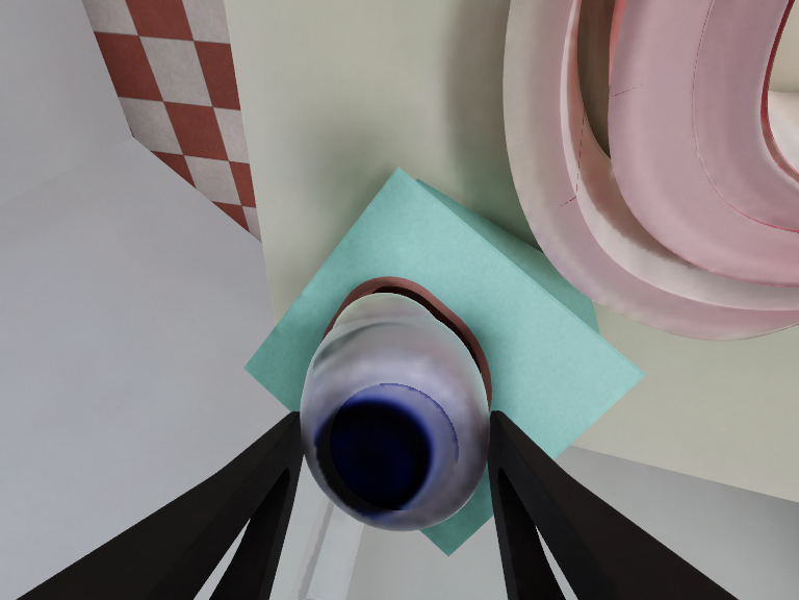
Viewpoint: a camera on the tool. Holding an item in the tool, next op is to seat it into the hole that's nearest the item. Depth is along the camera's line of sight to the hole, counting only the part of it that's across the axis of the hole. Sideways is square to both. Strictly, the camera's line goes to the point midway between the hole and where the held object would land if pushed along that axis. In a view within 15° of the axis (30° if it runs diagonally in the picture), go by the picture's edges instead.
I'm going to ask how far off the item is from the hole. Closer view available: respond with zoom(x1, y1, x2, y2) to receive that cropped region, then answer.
zoom(250, 190, 570, 510)
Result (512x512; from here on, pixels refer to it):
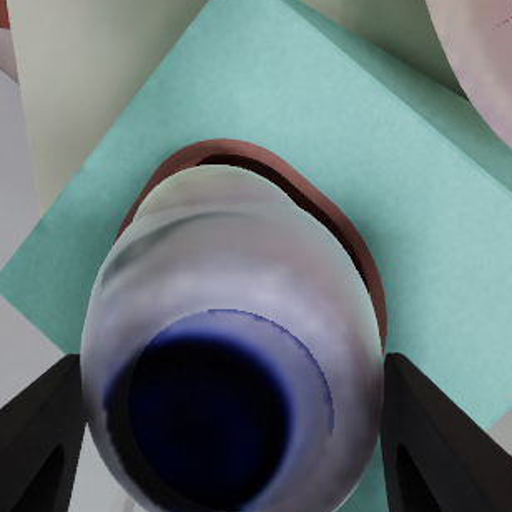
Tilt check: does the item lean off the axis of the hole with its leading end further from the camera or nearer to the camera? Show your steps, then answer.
Leading end at (235, 314)
30 mm back along its center line: (233, 373)
If it were straight, that would be at (203, 373)
The difference has a component of 13.5 px nearer to the camera
At about 5.32 px/mm, that's 13.5 / 5.32 = 2.5 mm
Its back end leans asin(2.5 / 30) = 5° that way, so its leading end points further from the camera
So: Further
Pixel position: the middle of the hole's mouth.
(243, 296)
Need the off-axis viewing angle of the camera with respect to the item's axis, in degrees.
19°
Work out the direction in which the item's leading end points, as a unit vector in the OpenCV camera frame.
[0.01, -0.11, 0.99]
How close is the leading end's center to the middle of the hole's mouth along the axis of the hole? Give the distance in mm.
12.7 mm
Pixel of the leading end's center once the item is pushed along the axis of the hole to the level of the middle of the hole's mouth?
(245, 297)
